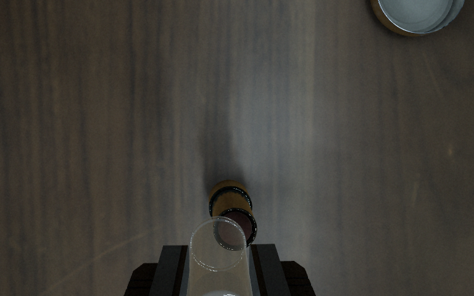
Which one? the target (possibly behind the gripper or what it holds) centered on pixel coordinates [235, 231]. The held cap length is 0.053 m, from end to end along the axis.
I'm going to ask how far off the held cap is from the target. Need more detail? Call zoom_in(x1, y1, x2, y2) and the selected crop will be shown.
zoom_in(180, 196, 280, 296)
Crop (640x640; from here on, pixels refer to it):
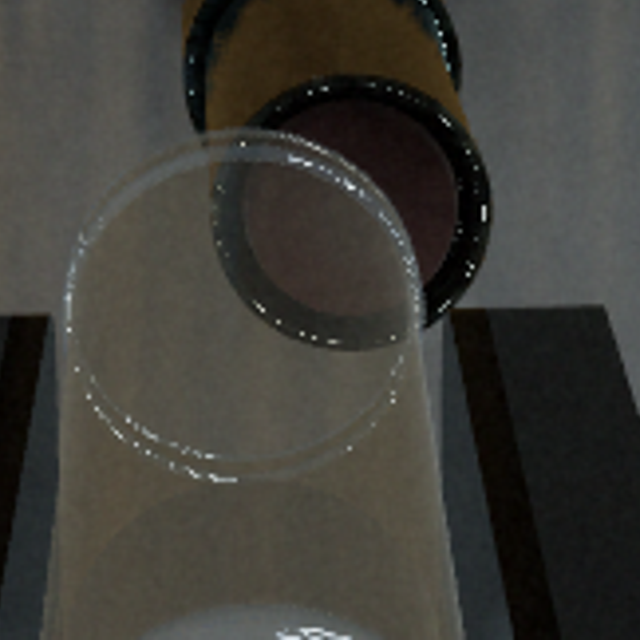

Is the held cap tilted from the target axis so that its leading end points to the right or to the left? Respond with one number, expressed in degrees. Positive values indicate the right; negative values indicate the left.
0

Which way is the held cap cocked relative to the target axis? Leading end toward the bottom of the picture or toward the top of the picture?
Up

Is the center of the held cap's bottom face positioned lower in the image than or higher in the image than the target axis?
Lower

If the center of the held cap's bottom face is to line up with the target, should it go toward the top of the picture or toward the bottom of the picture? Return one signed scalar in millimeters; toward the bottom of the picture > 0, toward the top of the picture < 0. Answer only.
-2.4
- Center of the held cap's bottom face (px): (242, 295)
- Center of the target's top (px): (355, 227)
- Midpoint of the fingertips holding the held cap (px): (255, 594)
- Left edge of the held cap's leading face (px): (64, 297)
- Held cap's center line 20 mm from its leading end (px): (246, 458)
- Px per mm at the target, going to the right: 19.1
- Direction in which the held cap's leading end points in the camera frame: [-0.04, -0.21, 0.98]

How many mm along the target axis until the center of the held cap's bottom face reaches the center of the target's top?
Hard to tell when looking along the axis: roughly 0 to 14 mm. A look from the side would settle it.
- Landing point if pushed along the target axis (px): (240, 273)
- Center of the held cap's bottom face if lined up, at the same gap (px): (359, 248)
